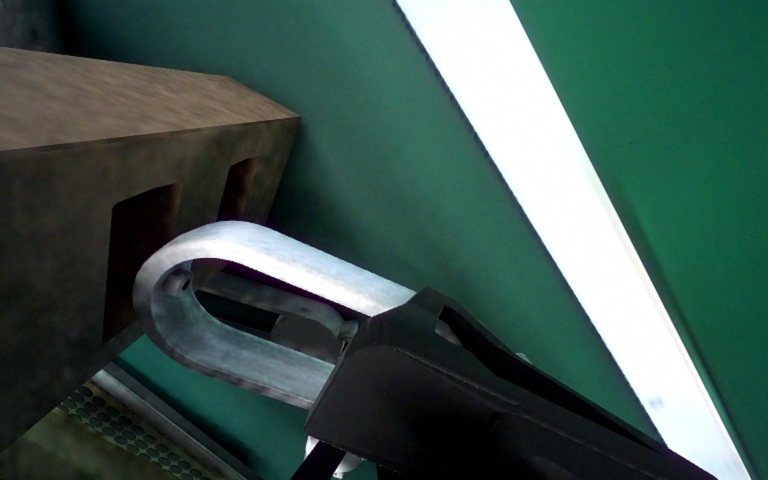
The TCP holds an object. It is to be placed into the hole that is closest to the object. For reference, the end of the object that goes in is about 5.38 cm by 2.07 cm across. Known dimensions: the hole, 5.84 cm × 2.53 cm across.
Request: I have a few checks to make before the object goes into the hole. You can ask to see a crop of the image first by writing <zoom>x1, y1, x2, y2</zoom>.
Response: <zoom>50, 40, 430, 420</zoom>
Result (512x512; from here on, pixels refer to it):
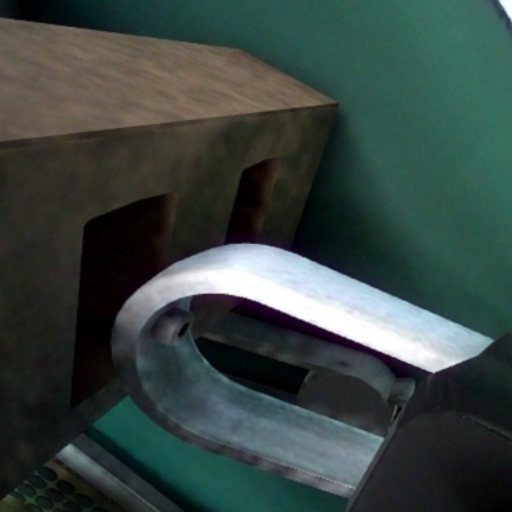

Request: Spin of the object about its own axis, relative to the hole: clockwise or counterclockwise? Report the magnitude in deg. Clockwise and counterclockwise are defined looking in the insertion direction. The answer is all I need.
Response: Clockwise, 6 deg

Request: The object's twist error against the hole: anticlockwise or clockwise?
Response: The twist error is clockwise.

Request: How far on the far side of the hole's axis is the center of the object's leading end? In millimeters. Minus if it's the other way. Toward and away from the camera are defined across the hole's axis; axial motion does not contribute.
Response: -1.9

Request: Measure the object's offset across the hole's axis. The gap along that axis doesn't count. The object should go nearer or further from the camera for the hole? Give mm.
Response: Further, 1.9 mm.

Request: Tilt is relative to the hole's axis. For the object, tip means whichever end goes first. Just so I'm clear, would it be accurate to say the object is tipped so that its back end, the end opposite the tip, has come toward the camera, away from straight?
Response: No

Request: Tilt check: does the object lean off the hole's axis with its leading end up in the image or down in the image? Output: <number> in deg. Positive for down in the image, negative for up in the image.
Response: 4

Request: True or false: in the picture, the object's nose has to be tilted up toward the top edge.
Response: True

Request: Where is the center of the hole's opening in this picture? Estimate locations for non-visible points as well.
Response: (124, 301)

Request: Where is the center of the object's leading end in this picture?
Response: (137, 307)

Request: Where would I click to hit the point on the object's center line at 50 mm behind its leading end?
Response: (330, 381)

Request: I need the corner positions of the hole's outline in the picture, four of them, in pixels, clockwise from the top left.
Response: (84, 217), (180, 186), (149, 353), (69, 413)

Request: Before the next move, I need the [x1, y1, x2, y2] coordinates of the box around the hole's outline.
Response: [69, 186, 180, 413]

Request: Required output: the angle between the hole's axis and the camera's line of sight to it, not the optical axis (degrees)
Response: 63 deg

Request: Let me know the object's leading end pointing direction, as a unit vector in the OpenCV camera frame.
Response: [-0.89, -0.41, -0.18]

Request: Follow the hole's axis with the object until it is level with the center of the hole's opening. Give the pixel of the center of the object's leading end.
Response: (120, 299)
